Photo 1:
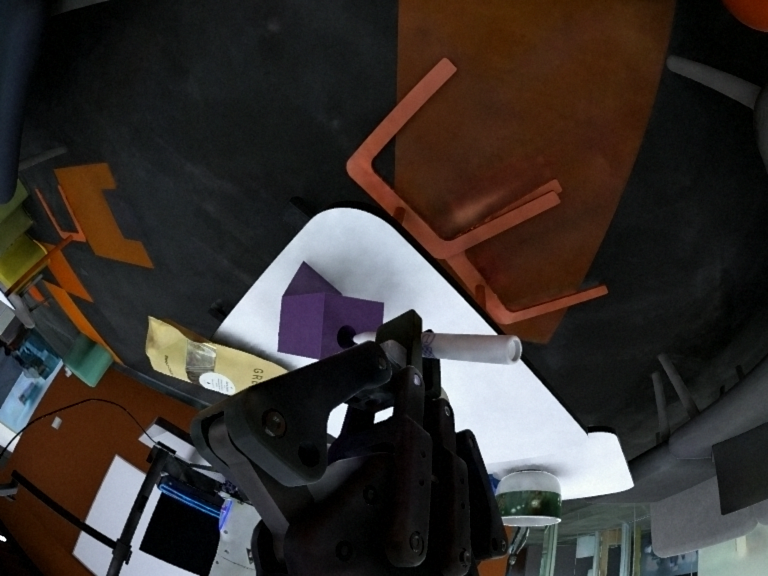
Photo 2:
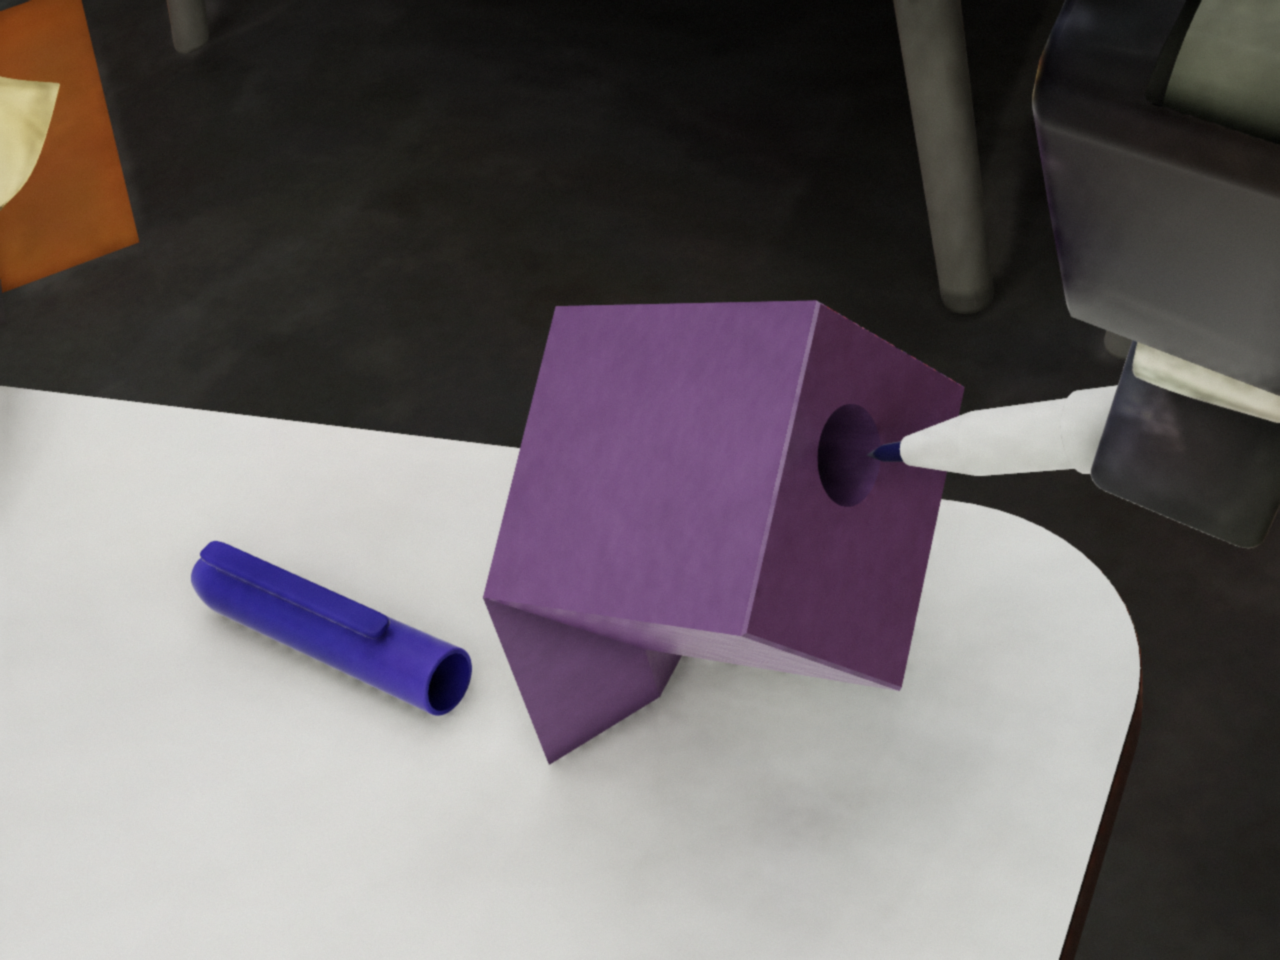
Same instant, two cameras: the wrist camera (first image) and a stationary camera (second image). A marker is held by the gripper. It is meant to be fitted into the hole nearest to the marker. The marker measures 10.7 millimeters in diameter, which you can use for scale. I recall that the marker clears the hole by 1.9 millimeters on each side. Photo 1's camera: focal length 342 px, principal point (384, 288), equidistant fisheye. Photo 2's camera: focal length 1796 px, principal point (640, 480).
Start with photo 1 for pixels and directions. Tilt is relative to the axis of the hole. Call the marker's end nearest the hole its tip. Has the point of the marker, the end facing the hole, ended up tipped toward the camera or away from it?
Away from it

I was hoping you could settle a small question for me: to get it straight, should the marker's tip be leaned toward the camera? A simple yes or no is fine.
Yes

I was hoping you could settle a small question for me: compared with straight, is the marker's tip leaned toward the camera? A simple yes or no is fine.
No
